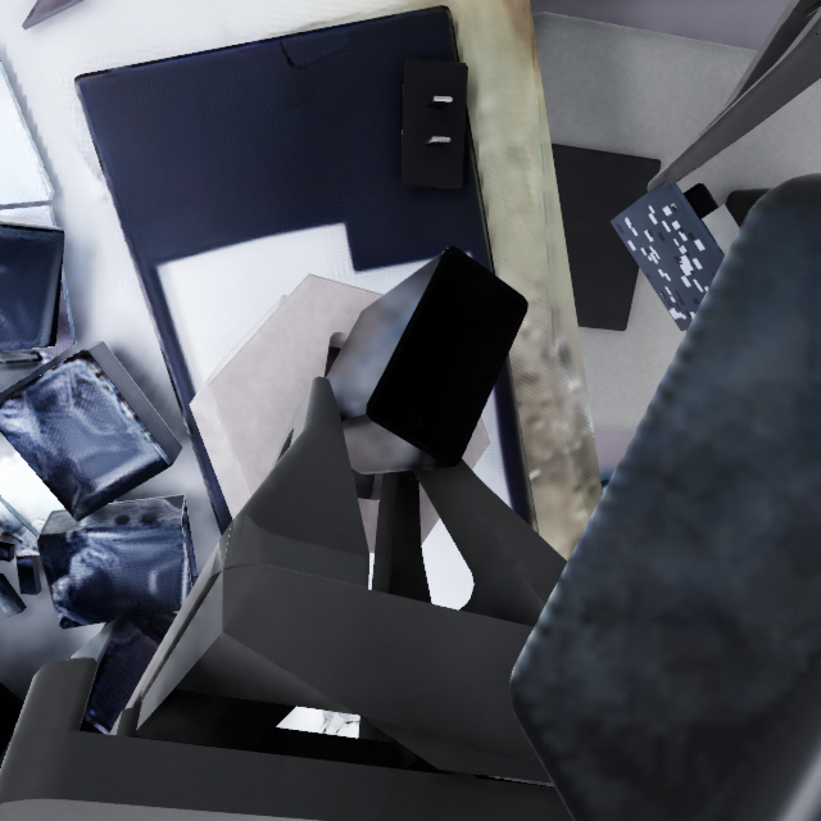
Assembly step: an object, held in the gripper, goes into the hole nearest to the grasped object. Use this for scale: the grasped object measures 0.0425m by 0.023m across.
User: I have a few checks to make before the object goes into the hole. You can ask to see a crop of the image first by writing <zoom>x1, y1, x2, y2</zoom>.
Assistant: <zoom>230, 210, 650, 630</zoom>
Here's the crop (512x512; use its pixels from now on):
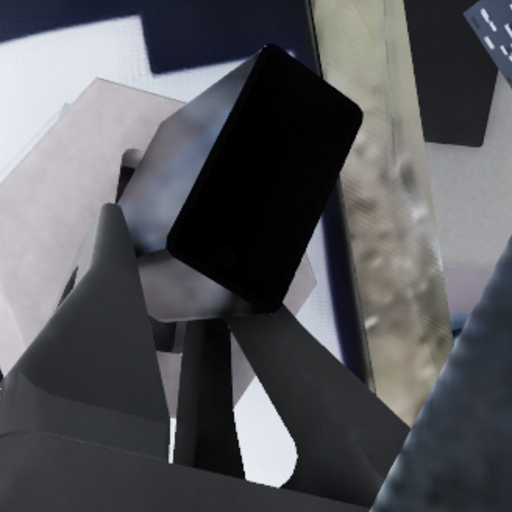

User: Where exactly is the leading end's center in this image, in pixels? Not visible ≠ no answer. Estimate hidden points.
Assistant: [164, 219]

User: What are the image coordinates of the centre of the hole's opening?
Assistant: [161, 251]

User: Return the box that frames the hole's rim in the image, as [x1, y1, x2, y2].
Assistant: [93, 145, 222, 357]

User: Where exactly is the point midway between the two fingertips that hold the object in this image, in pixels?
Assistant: [158, 243]

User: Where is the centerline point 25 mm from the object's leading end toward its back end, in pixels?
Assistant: [209, 200]

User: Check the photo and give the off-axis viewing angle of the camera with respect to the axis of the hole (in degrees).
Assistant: 22

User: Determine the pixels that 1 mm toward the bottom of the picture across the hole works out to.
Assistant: 4.4

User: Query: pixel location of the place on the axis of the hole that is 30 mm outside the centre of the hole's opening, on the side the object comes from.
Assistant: [215, 235]

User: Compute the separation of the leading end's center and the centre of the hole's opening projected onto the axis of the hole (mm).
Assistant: 1.7

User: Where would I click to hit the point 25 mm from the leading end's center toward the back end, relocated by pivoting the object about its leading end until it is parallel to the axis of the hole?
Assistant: [209, 201]

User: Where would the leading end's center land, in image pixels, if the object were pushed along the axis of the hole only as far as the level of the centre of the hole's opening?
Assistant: [162, 220]

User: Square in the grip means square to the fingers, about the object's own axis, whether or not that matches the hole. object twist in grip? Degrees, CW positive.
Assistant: +12°

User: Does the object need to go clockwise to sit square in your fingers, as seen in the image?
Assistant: No

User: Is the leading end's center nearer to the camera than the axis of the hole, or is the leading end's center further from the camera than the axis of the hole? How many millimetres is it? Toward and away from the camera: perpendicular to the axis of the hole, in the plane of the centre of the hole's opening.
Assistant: 2.8 mm further

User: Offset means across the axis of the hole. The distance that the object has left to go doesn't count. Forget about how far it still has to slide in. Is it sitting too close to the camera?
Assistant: No

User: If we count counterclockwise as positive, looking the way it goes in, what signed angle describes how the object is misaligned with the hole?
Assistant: -19°

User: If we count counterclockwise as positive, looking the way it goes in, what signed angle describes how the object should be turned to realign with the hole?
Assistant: 19°

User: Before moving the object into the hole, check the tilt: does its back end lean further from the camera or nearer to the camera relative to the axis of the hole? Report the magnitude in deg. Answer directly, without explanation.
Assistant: 0°
